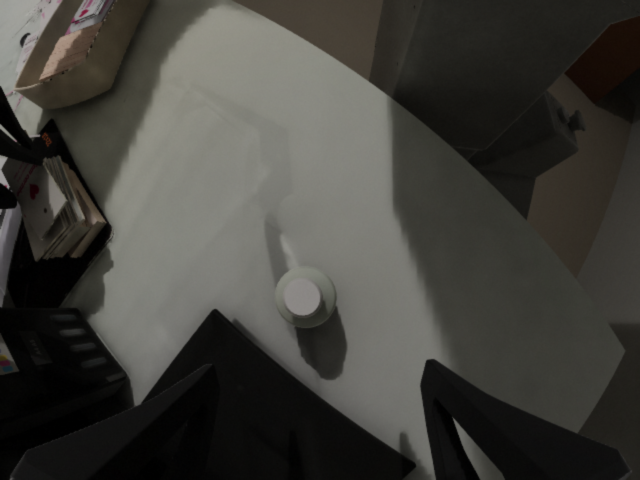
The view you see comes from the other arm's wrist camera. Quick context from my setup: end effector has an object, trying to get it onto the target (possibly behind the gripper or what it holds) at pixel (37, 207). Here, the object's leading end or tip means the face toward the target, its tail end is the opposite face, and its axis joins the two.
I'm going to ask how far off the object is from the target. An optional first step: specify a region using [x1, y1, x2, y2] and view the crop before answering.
[0, 40, 270, 310]
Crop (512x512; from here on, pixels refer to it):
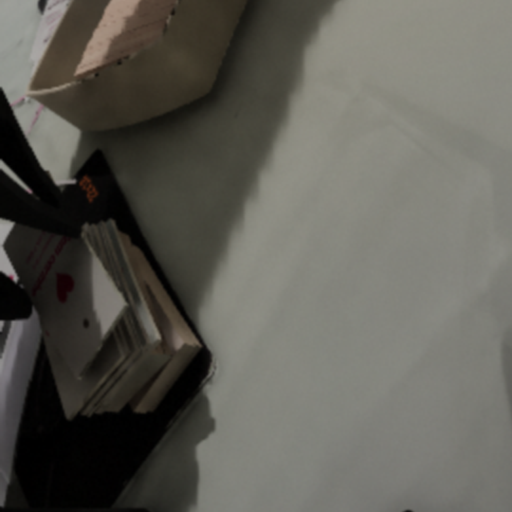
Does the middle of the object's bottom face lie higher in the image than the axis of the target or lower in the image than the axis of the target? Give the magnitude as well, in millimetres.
18 mm higher
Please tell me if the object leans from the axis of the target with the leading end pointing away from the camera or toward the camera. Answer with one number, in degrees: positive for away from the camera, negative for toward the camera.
10
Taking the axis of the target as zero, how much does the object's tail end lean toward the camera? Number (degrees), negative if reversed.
10
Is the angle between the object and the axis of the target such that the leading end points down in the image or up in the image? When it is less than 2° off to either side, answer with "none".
up
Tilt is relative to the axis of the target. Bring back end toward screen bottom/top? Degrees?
Toward screen top, 17°
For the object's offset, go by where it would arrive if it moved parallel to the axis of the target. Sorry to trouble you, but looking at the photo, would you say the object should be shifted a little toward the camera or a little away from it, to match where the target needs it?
away
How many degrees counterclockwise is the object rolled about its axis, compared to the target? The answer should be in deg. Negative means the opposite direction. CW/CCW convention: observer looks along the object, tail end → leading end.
3
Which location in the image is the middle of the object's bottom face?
(60, 273)
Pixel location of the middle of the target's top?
(70, 317)
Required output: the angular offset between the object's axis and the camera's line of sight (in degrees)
48
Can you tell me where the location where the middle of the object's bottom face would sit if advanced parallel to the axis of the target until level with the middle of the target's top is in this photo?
(90, 286)
